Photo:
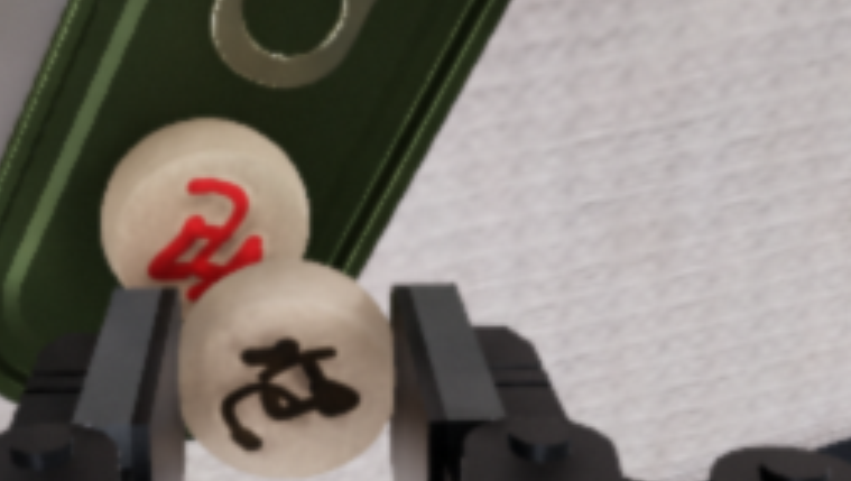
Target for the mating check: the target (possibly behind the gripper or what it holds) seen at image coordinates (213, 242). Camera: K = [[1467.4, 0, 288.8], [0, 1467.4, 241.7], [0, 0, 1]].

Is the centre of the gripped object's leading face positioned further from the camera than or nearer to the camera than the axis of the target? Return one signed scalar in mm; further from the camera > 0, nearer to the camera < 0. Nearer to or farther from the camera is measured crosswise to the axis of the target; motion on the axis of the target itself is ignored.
+8
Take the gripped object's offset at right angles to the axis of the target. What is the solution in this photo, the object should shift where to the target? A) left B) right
A
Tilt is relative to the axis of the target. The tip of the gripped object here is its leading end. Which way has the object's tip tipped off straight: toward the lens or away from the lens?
Away from the lens, by 5°.
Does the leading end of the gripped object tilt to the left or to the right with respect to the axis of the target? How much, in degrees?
right, 11°
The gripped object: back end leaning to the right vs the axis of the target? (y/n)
no
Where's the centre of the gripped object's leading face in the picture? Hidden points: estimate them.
(285, 345)
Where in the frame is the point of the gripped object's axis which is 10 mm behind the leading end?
(287, 396)
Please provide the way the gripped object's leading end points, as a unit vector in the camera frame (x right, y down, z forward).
[-0.02, -0.49, 0.87]
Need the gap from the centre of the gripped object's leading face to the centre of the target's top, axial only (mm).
13 mm
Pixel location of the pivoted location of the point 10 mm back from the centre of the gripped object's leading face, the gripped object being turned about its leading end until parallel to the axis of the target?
(307, 397)
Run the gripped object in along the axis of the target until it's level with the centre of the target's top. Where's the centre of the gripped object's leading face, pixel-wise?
(261, 285)
